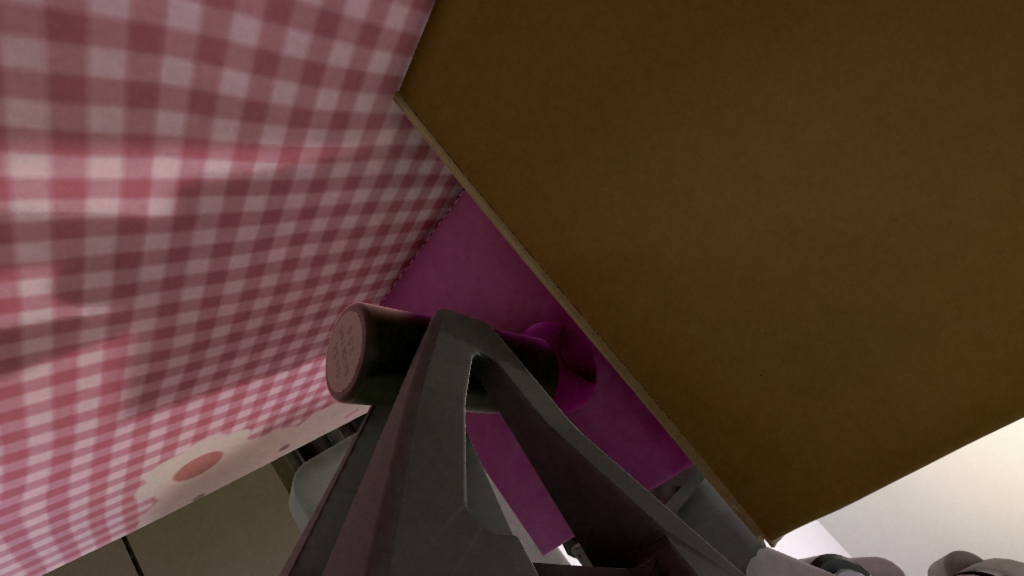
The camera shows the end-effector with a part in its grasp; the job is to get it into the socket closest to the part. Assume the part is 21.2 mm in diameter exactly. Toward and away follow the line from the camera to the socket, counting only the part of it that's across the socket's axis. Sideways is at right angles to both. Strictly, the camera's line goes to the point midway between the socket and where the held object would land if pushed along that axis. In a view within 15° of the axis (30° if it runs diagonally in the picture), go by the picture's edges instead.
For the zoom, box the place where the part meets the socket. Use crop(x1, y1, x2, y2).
crop(260, 136, 700, 576)
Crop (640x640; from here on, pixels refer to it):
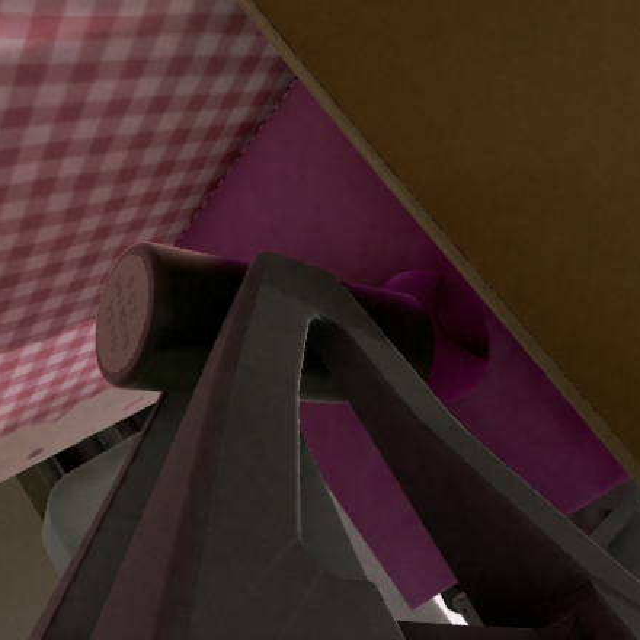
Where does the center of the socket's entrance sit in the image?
[426, 336]
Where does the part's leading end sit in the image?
[394, 349]
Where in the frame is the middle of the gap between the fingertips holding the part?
[258, 308]
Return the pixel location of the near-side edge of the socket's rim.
[478, 308]
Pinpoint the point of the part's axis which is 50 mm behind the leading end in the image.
[144, 315]
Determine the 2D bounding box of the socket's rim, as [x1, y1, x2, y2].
[369, 270, 489, 403]
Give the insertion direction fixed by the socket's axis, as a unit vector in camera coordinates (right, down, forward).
[0.55, -0.14, 0.82]
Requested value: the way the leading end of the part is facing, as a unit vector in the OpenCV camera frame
[0.75, 0.21, 0.63]
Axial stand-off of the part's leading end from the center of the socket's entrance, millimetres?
5 mm
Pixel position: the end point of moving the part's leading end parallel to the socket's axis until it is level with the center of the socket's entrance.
[408, 341]
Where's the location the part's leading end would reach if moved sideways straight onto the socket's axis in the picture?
[412, 344]
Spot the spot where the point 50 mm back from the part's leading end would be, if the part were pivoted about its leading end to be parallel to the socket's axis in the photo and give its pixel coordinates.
[197, 455]
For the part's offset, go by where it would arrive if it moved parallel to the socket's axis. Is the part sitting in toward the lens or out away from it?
out
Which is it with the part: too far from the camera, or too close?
Too far from the camera, 4 mm.
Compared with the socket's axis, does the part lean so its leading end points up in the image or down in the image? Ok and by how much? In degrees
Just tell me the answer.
Down, 25°
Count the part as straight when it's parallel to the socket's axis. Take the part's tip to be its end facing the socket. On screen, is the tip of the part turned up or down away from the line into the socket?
down
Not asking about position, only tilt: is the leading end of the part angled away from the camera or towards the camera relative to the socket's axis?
Towards
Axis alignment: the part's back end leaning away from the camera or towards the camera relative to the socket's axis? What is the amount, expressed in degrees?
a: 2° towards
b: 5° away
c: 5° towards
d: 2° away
b
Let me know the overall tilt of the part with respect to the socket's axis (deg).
26°
